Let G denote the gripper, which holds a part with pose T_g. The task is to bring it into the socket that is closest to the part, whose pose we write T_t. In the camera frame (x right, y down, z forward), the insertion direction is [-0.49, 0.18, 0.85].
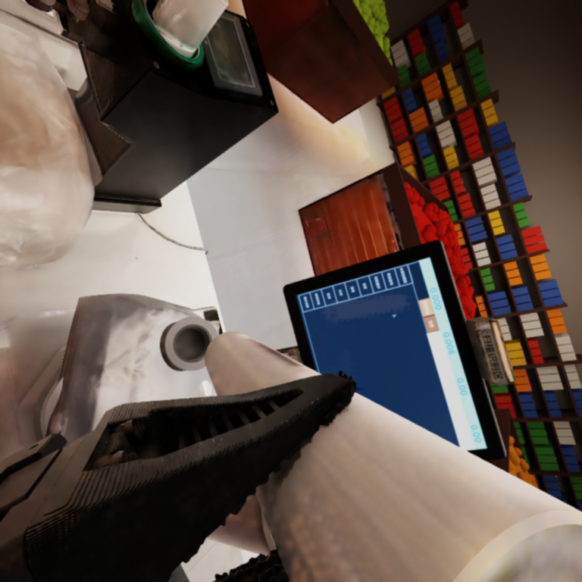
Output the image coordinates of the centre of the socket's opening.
[193, 343]

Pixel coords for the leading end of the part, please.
[231, 356]

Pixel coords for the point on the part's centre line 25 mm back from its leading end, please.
[235, 361]

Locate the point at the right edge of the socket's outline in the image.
[210, 343]

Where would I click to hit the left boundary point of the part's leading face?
[204, 355]

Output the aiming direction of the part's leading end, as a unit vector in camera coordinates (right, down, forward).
[-0.33, 0.02, 0.94]

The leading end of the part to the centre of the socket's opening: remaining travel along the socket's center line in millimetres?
Hard to tell from nearly end-on: roughly 206 to 264 mm. A side view would settle it.

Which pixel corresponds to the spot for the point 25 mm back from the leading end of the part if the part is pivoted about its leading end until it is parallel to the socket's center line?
[240, 356]

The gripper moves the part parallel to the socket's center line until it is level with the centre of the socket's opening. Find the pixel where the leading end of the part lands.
[185, 357]

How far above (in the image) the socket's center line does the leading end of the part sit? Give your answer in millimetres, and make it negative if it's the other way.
-23.8

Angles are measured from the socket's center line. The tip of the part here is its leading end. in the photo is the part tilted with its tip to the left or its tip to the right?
right

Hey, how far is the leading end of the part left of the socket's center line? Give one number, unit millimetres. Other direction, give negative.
+11.1

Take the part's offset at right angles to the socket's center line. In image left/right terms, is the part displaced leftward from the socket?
Yes

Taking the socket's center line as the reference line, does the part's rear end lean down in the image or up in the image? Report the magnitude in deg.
10 degrees down

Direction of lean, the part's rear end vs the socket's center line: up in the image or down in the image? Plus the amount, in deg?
10 degrees down
